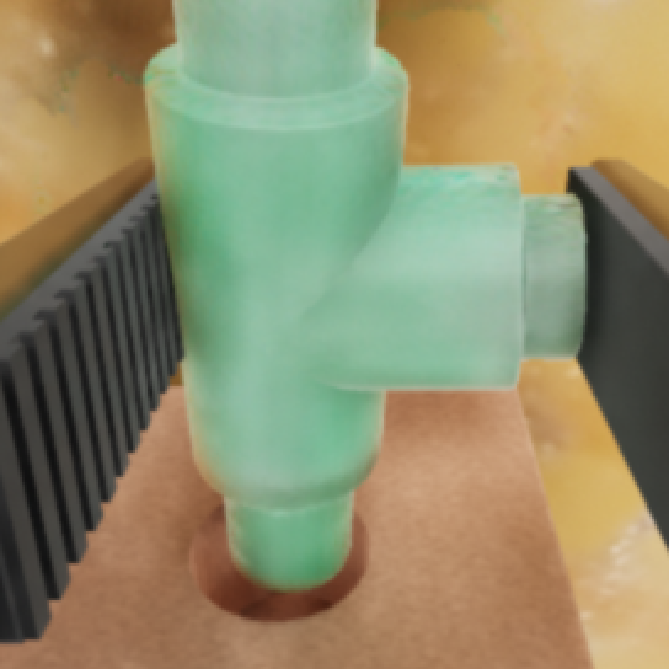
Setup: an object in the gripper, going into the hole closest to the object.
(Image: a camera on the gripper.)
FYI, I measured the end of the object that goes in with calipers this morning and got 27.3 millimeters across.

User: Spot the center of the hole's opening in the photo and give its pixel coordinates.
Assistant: (280, 547)
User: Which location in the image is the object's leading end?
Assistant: (290, 543)
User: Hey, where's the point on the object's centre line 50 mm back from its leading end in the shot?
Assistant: (280, 297)
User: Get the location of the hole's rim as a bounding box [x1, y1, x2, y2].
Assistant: [189, 485, 370, 621]
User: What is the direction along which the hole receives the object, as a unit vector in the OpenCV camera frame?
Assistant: [-0.02, 0.82, 0.58]
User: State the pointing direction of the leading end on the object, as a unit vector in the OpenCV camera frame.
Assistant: [-0.04, 0.76, 0.65]
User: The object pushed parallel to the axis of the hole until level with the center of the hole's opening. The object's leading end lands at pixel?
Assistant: (290, 548)
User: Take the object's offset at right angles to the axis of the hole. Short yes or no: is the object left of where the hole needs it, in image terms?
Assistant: No
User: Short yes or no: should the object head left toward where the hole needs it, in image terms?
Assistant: Yes
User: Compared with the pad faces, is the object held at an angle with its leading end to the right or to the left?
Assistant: Left
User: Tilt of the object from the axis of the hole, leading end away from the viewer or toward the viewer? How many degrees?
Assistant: Away, 6°
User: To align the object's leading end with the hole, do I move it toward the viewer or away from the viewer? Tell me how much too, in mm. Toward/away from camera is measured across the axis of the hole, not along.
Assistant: Away, 0.3 mm
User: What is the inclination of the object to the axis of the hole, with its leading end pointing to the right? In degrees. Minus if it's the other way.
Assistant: 0
